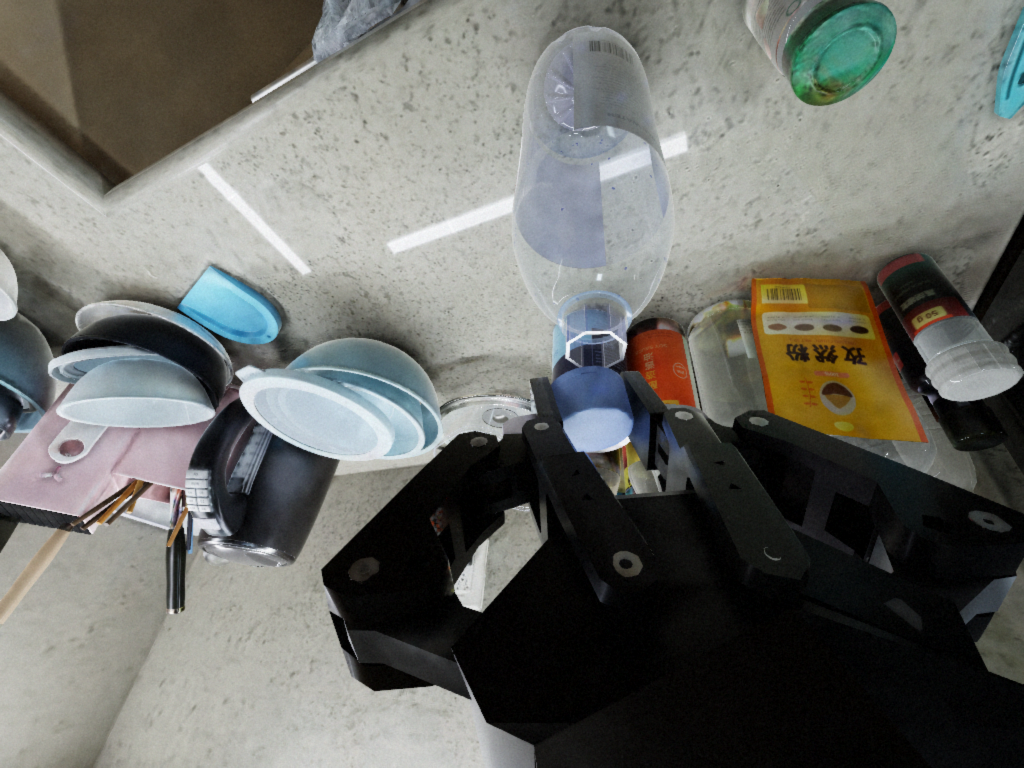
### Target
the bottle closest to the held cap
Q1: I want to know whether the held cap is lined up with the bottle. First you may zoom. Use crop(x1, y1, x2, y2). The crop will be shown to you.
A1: crop(510, 290, 670, 450)
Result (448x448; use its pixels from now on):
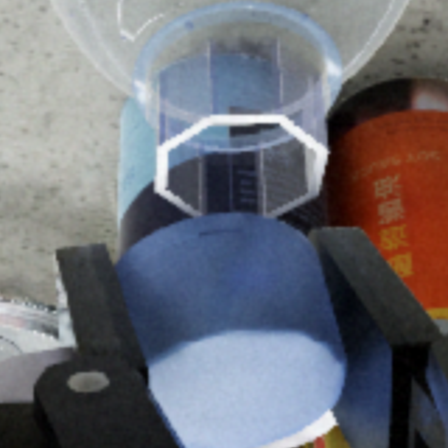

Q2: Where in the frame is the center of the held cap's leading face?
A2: (211,285)

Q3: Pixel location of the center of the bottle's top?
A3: (239,171)

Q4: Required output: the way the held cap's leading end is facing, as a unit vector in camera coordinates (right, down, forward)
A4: [-0.06, -0.76, 0.65]

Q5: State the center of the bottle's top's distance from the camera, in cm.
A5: 17.3 cm

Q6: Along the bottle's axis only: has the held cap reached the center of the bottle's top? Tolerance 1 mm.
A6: No

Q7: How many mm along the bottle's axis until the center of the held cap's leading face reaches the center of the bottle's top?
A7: 14 mm

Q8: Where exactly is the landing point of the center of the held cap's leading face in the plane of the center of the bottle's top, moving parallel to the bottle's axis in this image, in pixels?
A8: (209,207)

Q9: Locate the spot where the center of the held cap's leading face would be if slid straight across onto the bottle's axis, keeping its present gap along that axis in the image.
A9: (242,251)

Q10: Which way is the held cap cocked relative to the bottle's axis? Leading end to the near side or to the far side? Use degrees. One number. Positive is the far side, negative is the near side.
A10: +3.8

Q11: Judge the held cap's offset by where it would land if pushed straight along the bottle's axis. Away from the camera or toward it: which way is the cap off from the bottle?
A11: away

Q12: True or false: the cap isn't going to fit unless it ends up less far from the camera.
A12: True
